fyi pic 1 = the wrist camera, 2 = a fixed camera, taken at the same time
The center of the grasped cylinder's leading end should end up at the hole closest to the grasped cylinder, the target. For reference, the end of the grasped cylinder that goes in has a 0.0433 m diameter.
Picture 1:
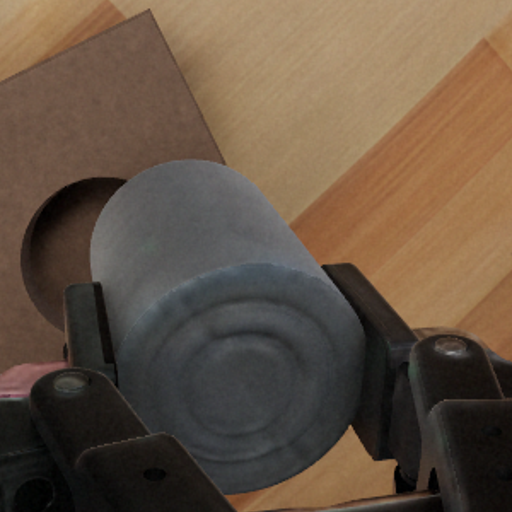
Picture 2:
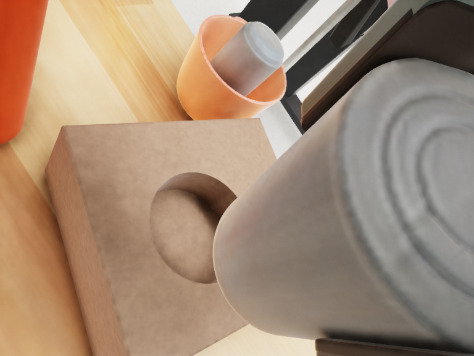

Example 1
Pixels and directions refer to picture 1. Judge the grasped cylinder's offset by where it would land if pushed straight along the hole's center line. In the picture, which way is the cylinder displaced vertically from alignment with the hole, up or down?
Up
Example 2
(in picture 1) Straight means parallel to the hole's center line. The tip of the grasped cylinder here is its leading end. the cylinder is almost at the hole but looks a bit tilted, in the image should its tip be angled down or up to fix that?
its tip should be angled down.
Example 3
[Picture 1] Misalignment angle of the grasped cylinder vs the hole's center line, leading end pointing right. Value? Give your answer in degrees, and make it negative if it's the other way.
-6.4
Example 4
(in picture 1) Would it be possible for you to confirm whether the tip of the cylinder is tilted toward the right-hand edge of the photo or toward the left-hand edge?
It is tilted toward the left-hand edge.
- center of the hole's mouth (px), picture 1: (103,260)
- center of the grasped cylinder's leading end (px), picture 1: (185,251)
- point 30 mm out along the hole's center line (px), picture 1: (97,274)
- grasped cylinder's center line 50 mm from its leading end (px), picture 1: (229,355)
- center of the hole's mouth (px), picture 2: (203,224)
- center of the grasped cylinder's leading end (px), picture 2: (283,255)
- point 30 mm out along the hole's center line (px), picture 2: (248,197)
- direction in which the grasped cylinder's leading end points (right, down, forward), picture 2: [-0.32, 0.35, 0.88]
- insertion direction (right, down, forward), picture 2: [-0.56, 0.39, 0.73]
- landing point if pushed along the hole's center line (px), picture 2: (216,279)
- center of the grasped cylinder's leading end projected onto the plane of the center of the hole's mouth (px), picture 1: (179,237)
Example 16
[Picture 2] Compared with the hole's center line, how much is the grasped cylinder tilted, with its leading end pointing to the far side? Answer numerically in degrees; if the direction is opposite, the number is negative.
+16.6
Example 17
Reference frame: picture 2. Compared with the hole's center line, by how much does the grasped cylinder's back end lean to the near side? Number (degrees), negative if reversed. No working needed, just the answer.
+16.6
